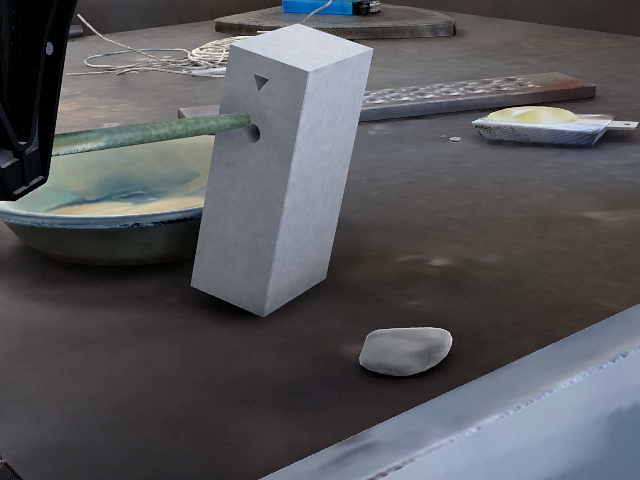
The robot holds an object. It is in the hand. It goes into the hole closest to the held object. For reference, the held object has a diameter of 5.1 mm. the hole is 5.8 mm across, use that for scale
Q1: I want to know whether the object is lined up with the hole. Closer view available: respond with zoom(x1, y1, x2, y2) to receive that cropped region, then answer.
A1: zoom(180, 70, 280, 170)
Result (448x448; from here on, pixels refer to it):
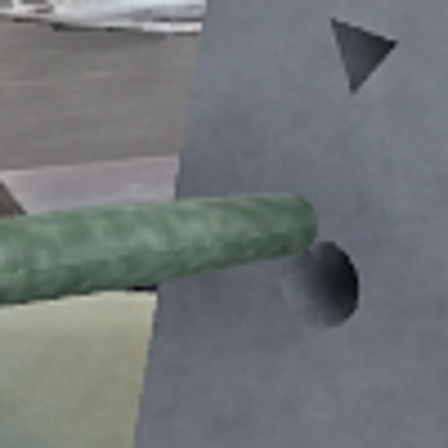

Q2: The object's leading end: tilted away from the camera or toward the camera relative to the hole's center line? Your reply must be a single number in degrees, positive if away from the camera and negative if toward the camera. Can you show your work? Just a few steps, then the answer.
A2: If it were straight, the object would be seen about 34° from end-on
It's seen about 33° from end-on
Its tail end leans 34 - 33 = 1° toward the camera, so its leading end points away from the camera
So: 1

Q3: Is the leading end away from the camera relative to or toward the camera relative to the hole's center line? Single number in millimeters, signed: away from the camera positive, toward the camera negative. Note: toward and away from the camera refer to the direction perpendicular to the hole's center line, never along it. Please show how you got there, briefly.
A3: Leading end at (299, 222), hole at (319, 283)
Gap along the axis ≈ 3.1 mm
Pushed straight in, it lands at (325, 212)
Its miss has a component of 32.0 px toward the camera
Scale that way ≈ 13.15 px/mm
Offset = 32.0 / 13.15 = 2.4 mm
So: -2.4
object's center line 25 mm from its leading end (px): (71, 252)
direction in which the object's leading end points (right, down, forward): [0.49, -0.15, 0.86]
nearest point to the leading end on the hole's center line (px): (293, 294)
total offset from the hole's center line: 4.7 mm
